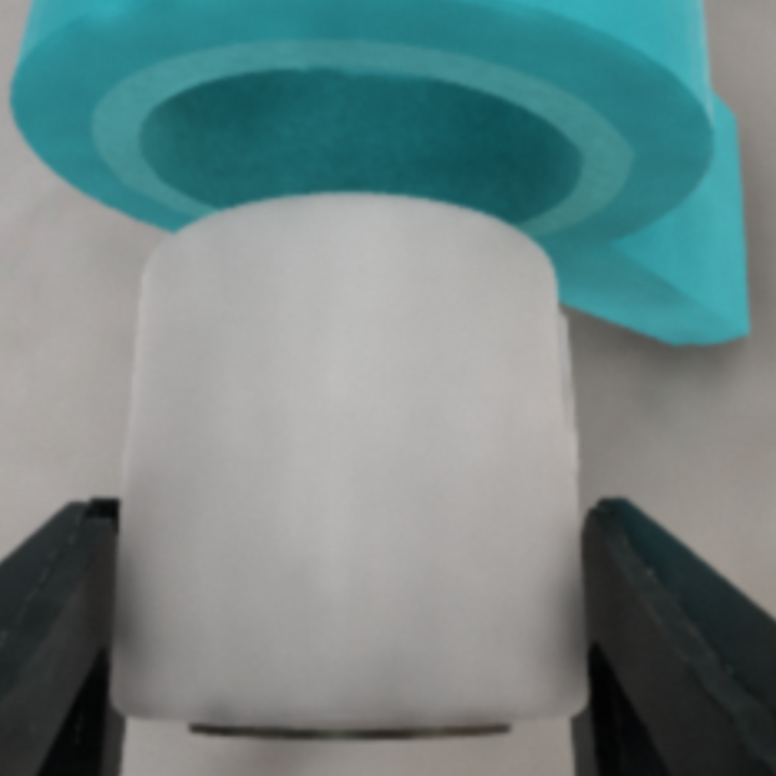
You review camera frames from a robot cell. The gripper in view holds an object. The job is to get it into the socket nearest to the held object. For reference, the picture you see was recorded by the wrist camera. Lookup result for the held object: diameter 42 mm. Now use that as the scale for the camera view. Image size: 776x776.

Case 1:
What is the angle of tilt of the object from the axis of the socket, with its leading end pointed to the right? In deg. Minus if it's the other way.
-4
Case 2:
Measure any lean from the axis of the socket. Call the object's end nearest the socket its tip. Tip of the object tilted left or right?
Left
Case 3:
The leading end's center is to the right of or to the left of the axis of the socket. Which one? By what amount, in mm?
0 mm
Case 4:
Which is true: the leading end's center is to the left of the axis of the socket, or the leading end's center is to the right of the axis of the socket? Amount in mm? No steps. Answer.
0 mm
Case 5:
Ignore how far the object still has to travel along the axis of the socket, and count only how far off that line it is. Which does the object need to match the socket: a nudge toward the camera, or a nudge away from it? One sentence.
It needs a nudge toward the camera.
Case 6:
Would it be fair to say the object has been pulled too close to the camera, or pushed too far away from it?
pushed
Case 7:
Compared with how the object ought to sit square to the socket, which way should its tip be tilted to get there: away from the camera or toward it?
Toward it
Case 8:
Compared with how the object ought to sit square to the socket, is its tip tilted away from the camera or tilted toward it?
Away from the camera
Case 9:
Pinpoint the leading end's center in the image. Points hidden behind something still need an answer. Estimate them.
(349, 285)
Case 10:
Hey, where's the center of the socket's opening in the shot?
(358, 170)
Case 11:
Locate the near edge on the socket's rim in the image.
(366, 68)
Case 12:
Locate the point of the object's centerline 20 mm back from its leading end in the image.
(349, 479)
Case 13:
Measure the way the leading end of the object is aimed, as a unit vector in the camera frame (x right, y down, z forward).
[0.00, -0.85, 0.53]
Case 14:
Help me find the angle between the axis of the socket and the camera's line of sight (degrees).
68
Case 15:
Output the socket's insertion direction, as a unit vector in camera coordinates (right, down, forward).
[0.07, -0.91, 0.40]
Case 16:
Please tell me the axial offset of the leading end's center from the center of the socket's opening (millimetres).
12
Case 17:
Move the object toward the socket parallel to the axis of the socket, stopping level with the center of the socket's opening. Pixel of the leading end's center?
(357, 179)
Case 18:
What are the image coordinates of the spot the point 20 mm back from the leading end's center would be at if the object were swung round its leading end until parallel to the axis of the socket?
(333, 482)
